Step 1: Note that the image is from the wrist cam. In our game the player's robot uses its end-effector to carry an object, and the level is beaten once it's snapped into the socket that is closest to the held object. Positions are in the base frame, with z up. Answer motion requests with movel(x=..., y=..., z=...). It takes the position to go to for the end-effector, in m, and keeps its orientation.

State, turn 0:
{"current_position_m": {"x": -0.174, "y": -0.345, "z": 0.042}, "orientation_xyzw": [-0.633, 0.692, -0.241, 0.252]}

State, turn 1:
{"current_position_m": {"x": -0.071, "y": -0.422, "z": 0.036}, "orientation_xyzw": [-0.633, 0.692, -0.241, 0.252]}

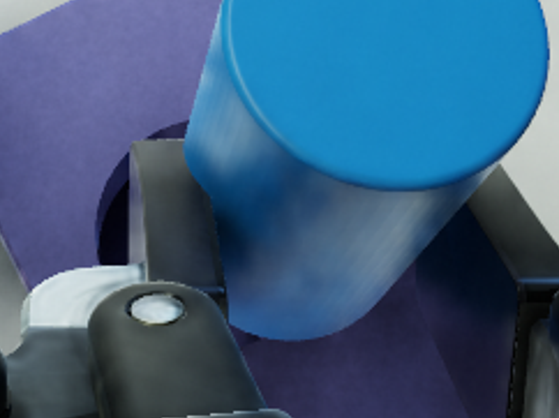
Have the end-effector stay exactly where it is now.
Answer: movel(x=-0.071, y=-0.422, z=0.036)

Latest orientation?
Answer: [-0.633, 0.692, -0.241, 0.252]
